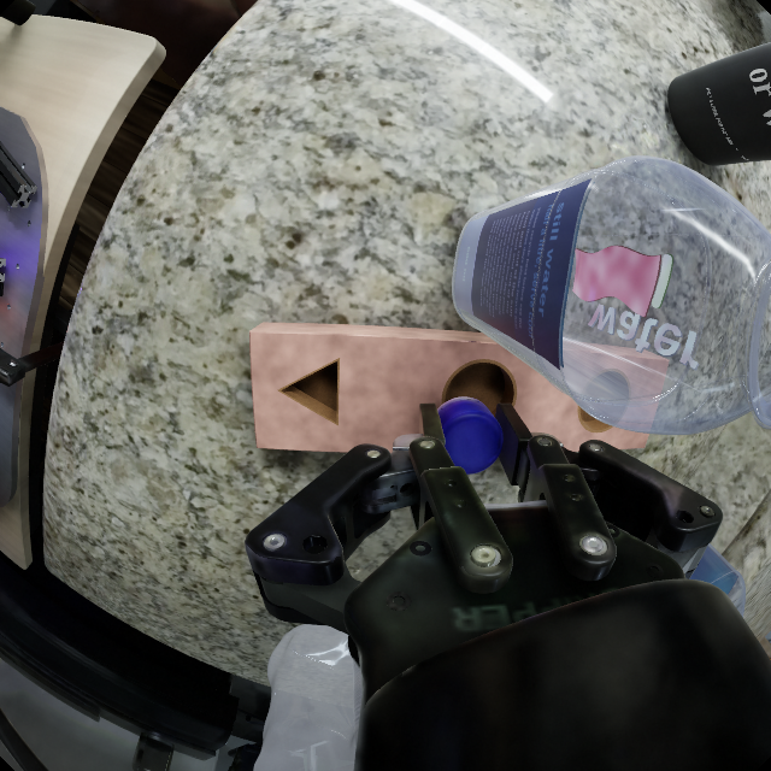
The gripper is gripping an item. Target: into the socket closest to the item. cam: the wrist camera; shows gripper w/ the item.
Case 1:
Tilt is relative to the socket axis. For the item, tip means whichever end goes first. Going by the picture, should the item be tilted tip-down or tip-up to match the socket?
tip-up
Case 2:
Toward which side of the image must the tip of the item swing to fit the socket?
Left
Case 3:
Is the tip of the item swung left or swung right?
It's swung right.
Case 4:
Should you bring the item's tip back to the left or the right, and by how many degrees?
The left, 4°
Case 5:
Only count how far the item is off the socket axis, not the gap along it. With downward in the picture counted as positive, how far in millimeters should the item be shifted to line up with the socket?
-11.2 mm
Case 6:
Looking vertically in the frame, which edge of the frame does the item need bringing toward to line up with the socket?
The top edge
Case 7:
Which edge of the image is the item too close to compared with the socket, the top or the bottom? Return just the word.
bottom
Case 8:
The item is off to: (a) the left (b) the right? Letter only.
a
